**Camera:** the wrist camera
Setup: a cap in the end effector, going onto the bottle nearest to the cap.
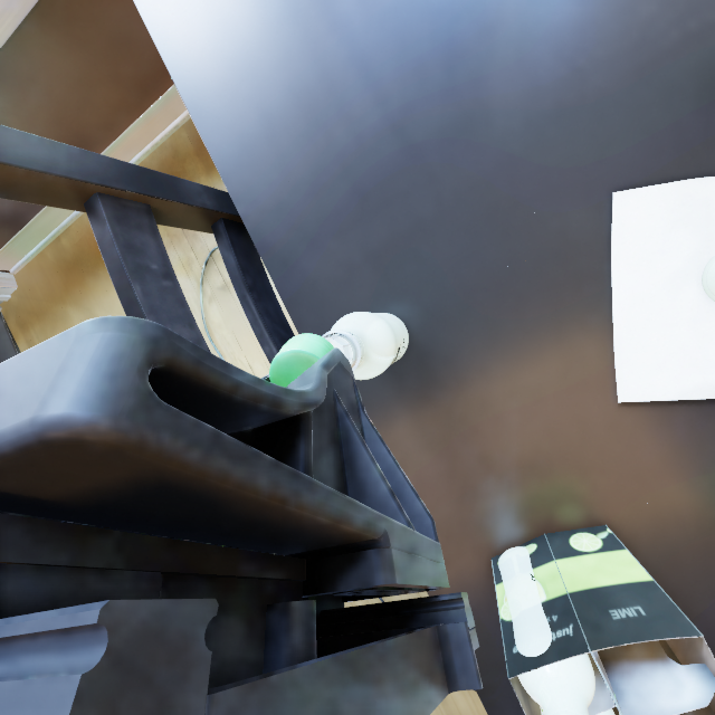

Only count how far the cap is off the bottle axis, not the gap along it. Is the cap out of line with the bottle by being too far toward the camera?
Yes

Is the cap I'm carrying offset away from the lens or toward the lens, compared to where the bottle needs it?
It's offset toward the lens.

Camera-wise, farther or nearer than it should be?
Nearer

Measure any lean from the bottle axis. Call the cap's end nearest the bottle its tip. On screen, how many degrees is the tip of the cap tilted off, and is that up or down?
18°, up
